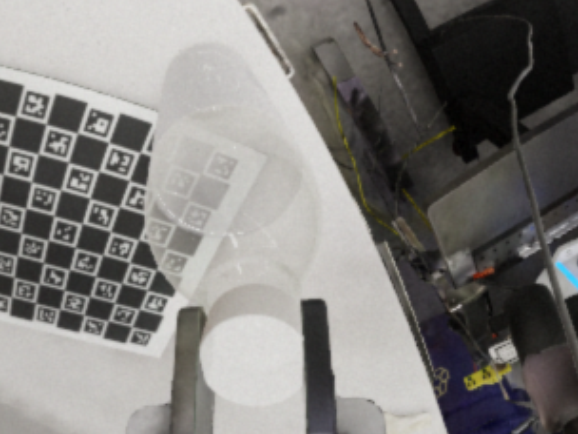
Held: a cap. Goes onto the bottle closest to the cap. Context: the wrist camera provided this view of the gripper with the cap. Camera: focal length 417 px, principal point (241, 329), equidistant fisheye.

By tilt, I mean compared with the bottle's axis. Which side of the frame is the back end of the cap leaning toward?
Left
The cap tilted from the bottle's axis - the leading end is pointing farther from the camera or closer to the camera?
Farther
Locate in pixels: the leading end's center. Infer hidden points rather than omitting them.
(256, 329)
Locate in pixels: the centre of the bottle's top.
(250, 301)
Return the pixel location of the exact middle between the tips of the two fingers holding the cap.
(255, 317)
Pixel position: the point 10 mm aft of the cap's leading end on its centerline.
(254, 348)
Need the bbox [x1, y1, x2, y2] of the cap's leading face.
[206, 283, 306, 370]
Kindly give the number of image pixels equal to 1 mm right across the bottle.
3.2
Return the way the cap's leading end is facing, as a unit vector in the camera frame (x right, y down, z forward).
[0.07, -0.51, 0.86]
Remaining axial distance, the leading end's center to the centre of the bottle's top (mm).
11 mm
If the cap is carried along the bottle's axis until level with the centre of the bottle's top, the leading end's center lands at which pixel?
(251, 302)
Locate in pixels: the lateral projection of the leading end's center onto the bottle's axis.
(255, 328)
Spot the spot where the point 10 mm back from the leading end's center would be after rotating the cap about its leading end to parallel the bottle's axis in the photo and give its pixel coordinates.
(261, 356)
